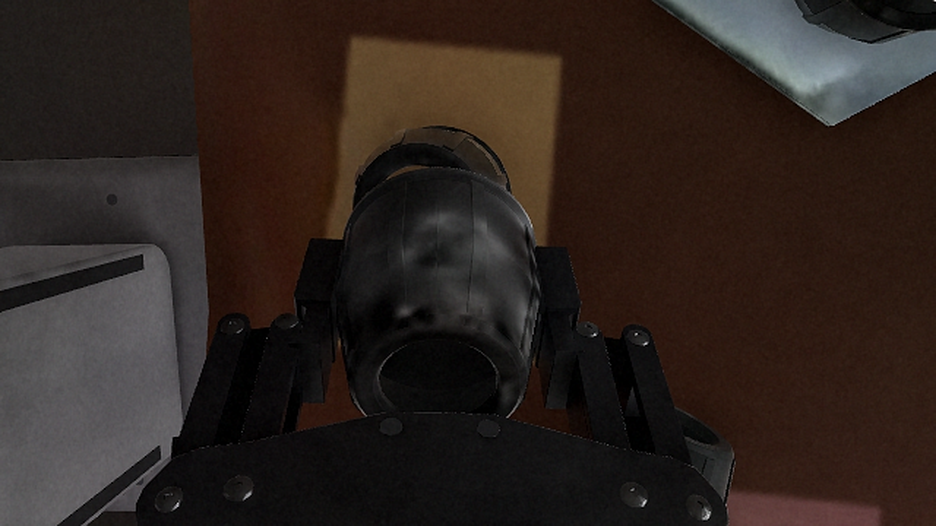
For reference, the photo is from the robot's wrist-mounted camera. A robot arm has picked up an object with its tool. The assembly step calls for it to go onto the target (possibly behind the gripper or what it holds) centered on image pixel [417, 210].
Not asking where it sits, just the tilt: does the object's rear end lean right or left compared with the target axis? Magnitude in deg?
Right, 6 deg

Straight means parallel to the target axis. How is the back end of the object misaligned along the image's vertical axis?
Tilted down

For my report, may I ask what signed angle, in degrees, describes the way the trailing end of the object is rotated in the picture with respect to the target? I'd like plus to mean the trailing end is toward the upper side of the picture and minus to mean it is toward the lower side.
-27°

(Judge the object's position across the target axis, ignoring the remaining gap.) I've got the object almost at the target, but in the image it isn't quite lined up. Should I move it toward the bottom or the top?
top

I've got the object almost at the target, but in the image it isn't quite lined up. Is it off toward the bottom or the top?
bottom
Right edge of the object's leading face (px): [535, 247]

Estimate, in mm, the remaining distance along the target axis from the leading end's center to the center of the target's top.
Unclear from nearly end-on: about 9 to 29 mm. A side view would help.
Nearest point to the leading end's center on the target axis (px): [409, 214]
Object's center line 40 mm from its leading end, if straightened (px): [413, 278]
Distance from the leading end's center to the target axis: 11.6 mm
